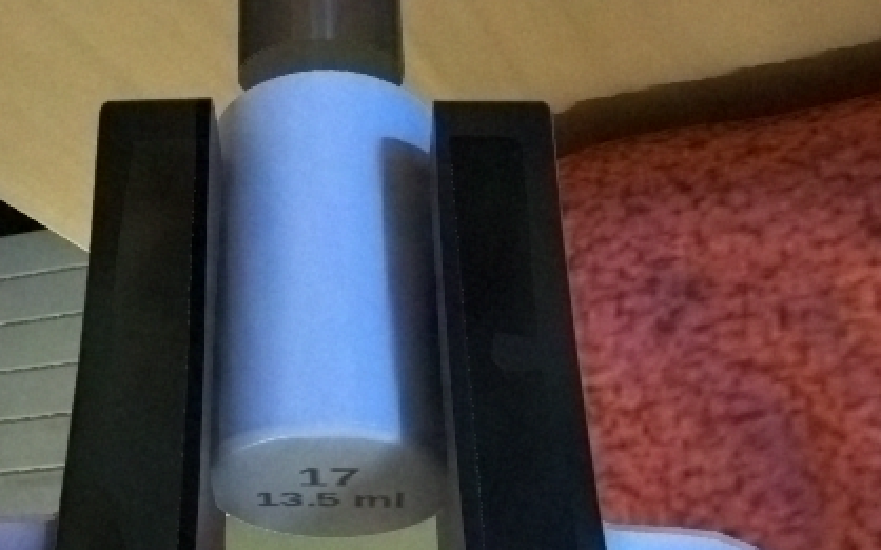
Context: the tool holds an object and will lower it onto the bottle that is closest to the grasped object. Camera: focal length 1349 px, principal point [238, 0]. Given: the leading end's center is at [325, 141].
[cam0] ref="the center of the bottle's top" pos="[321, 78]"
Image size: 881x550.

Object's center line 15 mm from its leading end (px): [327, 314]
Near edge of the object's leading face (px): [324, 68]
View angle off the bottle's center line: 63°
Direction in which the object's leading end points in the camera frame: [0.03, -0.73, 0.69]
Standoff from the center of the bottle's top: 5.6 mm
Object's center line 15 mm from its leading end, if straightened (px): [329, 333]
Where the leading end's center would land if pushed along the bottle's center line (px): [323, 76]
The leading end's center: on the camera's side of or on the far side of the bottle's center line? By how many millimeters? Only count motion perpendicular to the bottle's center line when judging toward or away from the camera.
Camera's side, 0.3 mm
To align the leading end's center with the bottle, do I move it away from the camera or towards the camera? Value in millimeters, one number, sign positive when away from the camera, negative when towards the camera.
0.3
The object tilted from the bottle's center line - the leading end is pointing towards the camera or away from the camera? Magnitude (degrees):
Away, 13°
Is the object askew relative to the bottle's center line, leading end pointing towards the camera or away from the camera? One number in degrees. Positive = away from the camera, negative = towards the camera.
13
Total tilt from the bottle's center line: 13°
